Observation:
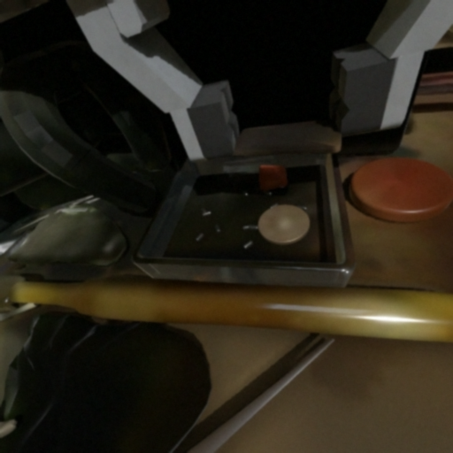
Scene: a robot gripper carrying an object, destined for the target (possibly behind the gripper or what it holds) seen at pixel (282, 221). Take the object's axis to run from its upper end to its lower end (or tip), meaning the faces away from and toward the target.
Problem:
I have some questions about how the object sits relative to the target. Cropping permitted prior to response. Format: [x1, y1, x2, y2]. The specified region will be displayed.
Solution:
[200, 100, 380, 280]
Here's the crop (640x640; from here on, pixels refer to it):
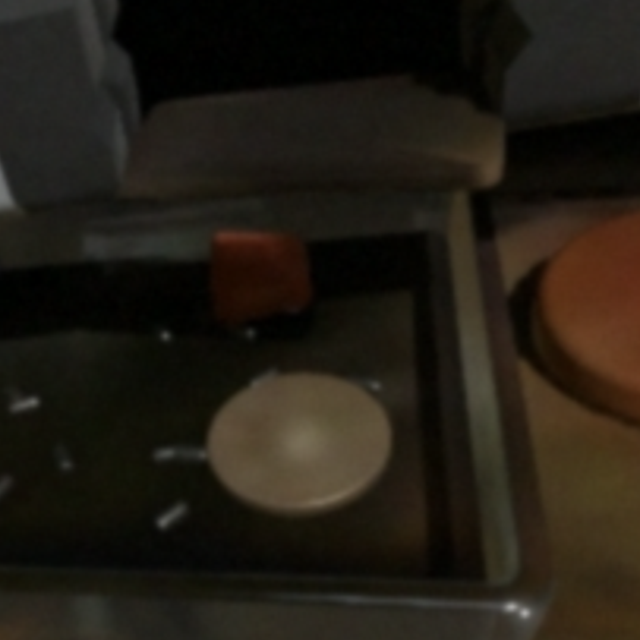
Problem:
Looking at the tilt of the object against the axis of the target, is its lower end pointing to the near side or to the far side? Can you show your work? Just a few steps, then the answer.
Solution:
If it were straight, the object would be seen about 60° from end-on
It's seen about 62° from end-on
Its upper end leans 62 - 60 = 2° to the far side, so its lower end points to the near side
So: Near side
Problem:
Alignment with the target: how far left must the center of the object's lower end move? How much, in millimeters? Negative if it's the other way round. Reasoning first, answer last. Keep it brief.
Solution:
Lower end at (299,150), target at (295,434)
Gap along the axis ≈ 32.0 mm
Pushed straight on, it lands at (320,409)
Its miss has a component of 27.3 px right
Scale that way ≈ 9.24 px/mm
Offset = 27.3 / 9.24 = 3.0 mm
So: 3.0
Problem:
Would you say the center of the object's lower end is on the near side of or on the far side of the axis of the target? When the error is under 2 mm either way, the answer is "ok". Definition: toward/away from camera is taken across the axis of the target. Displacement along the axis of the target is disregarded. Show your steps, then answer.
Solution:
Lower end at (299,150), target at (295,434)
Gap along the axis ≈ 32.0 mm
Pushed straight on, it lands at (320,409)
Its miss has a component of 22.3 px to the far side
Scale that way ≈ 6.56 px/mm
Offset = 22.3 / 6.56 = 3.4 mm
So: Far side
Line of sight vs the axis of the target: 42°
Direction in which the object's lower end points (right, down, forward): [0.25, 0.67, 0.69]
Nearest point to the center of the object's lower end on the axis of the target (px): (266,178)
